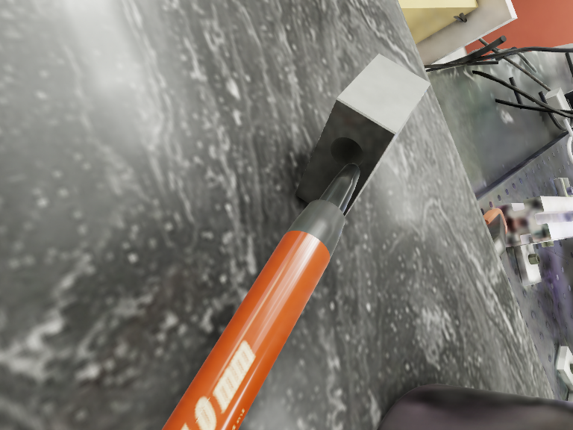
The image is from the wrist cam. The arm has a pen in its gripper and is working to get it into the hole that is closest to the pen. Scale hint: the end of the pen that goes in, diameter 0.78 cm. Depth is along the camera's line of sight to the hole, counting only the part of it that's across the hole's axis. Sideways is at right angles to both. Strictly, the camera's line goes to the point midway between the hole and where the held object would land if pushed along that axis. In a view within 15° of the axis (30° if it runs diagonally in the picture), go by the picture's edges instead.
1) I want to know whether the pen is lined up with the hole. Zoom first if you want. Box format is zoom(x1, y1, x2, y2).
zoom(290, 120, 410, 240)
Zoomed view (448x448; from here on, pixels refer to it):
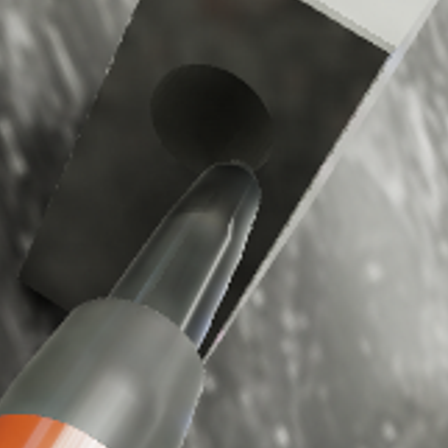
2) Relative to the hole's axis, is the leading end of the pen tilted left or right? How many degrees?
4 deg left
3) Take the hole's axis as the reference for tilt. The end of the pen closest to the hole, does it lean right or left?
It leans left.
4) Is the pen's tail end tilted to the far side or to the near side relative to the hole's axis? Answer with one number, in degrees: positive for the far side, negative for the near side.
1
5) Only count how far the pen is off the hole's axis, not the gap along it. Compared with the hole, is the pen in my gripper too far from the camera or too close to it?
It's too far from the camera.
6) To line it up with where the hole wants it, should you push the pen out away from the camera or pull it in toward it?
Pull in
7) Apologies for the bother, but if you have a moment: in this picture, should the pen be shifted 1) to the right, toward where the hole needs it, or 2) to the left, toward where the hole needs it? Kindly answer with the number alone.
2
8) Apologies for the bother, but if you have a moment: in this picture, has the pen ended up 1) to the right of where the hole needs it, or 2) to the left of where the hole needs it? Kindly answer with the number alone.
1
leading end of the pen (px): [241, 170]
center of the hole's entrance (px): [210, 123]
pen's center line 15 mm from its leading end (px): [173, 286]
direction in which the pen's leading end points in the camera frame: [0.44, -0.66, 0.61]
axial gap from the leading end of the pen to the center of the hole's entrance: 0.1 mm
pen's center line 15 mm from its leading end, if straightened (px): [164, 276]
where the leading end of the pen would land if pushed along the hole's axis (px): [241, 170]
